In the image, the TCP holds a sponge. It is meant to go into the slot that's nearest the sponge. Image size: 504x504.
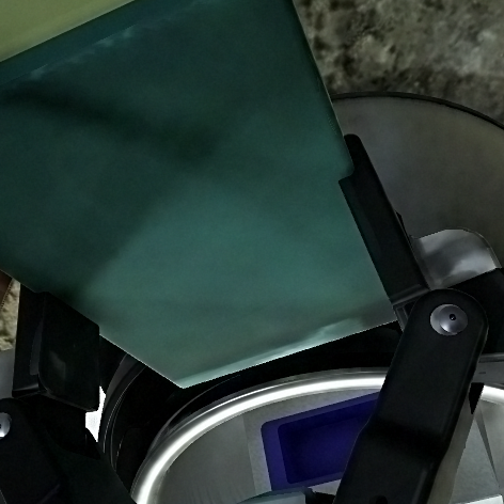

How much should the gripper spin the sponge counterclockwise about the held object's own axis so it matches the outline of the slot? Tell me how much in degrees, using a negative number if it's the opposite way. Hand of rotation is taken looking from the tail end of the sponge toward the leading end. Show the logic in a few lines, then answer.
Across its leading end, its midline runs from (175, 351) to (396, 278)
Matched to the slot, that would run from (174, 348) to (397, 281)
So it's rolled about 2° counterclockwise
=> -2

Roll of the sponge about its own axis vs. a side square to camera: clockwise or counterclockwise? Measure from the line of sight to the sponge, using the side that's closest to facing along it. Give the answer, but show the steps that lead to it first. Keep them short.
Across its leading end, its midline runs from (175, 351) to (396, 278)
Square to the camera, that would run from (189, 389) to (374, 242)
So it's rolled about 22° clockwise
=> clockwise

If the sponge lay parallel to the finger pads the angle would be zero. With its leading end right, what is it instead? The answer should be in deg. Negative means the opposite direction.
-1

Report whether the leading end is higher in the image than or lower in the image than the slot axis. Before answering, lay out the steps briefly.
Leading end at (281, 316), slot at (356, 435)
Gap along the axis ≈ 132.3 mm
Pushed straight in, it lands at (365, 415)
Its miss has a component of 19.7 px up in the image
Scale that way ≈ 2.17 px/mm
Offset = 19.7 / 2.17 = 9.1 mm
=> higher

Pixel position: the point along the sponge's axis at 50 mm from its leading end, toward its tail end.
(223, 243)

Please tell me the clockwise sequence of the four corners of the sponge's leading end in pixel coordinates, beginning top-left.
(169, 315), (383, 241), (410, 317), (181, 390)

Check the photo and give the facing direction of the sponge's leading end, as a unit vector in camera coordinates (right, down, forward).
[0.34, 0.42, 0.84]

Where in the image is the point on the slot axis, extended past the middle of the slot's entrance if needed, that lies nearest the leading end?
(267, 346)
